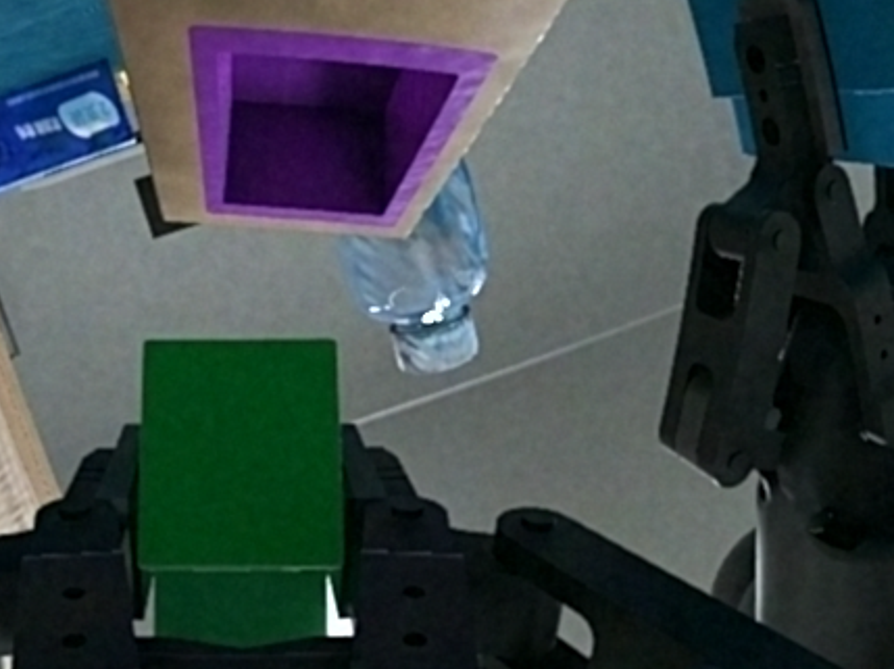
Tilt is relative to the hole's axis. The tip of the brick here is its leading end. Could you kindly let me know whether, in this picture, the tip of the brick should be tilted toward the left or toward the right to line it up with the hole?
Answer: The tip should be tilted toward the right.

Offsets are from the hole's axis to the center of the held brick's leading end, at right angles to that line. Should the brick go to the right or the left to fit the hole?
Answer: It should go to the right.

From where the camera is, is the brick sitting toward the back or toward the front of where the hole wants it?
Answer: back

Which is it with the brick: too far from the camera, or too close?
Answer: Too far from the camera, 19 mm.

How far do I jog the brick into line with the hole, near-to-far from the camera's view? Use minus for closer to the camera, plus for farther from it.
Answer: -19 mm

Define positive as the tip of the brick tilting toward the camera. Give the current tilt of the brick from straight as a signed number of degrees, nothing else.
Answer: -7

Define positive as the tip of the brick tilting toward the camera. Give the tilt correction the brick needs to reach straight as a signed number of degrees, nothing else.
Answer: 7

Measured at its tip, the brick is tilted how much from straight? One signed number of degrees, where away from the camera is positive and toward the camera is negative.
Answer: +7°
